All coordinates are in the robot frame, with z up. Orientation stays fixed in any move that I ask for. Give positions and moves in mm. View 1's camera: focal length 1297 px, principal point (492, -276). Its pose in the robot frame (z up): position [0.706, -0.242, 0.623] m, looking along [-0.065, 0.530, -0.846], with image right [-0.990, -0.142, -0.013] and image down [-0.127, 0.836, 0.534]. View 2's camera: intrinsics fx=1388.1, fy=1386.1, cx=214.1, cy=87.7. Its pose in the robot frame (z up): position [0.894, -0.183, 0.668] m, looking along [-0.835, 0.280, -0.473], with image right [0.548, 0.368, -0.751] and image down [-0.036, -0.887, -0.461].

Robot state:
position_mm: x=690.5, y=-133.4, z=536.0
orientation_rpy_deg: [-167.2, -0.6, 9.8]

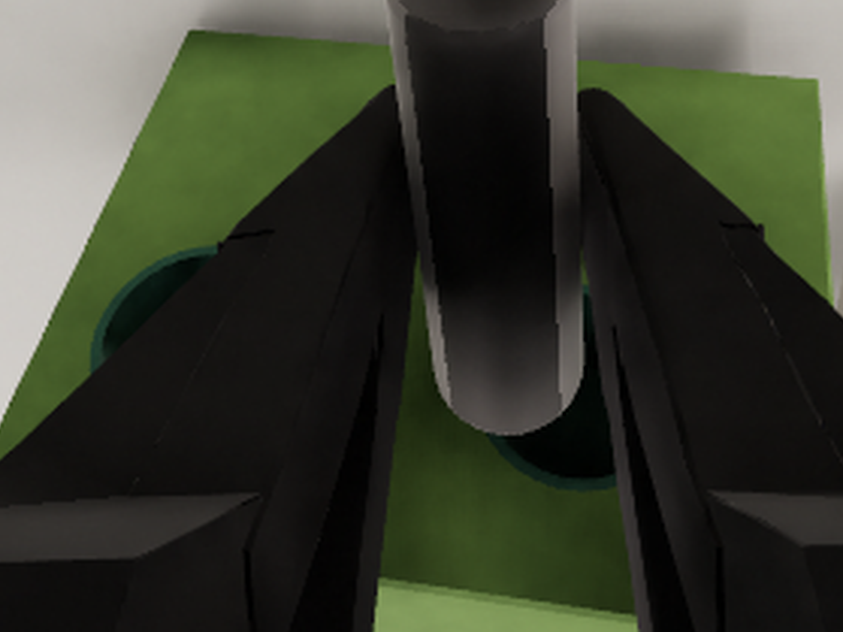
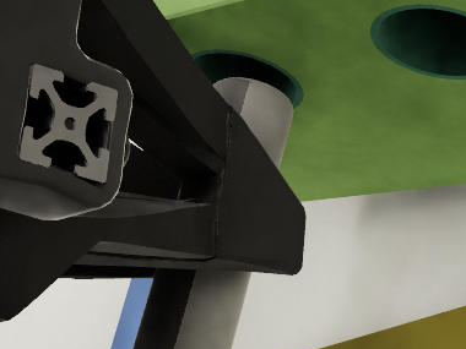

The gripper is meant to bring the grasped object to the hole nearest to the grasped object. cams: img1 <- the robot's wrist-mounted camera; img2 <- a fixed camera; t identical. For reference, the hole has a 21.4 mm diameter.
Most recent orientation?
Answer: [-167.2, -0.6, 9.8]
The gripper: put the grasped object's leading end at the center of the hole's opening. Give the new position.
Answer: x=681.9, y=-129.4, z=534.1
